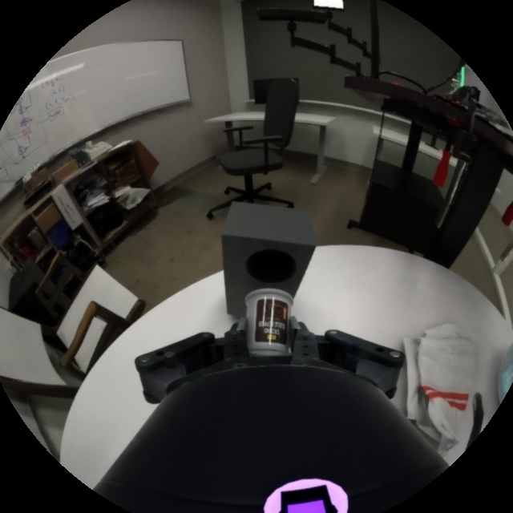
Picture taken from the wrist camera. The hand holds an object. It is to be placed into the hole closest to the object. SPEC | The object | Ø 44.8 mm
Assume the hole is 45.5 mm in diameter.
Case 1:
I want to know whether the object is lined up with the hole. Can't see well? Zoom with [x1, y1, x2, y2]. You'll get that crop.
[180, 220, 340, 380]
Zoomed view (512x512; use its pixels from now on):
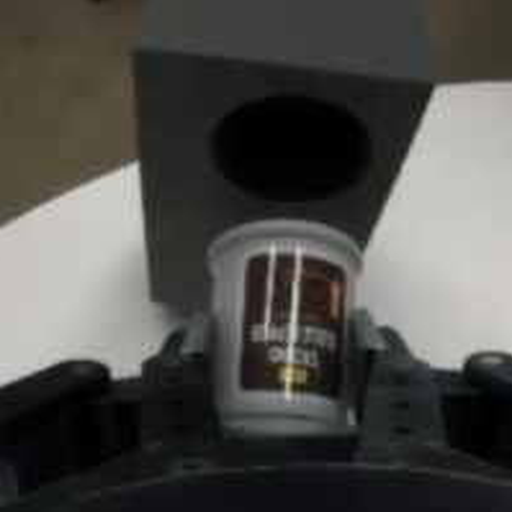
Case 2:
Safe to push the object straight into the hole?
Not yet. Tilt the object's tail end 3.1 degrees toward the camera, pivoting on its leading end. Shift the object 25 mm toward the camera. Then slide it straight in.
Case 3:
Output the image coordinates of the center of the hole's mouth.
(290, 154)
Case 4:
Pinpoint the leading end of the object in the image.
(286, 257)
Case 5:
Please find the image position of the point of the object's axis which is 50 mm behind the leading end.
(276, 426)
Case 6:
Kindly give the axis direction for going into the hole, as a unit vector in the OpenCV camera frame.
[0.08, -0.72, 0.68]
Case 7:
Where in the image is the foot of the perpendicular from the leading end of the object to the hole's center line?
(288, 209)
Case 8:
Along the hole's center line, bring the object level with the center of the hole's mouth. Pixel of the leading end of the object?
(288, 205)
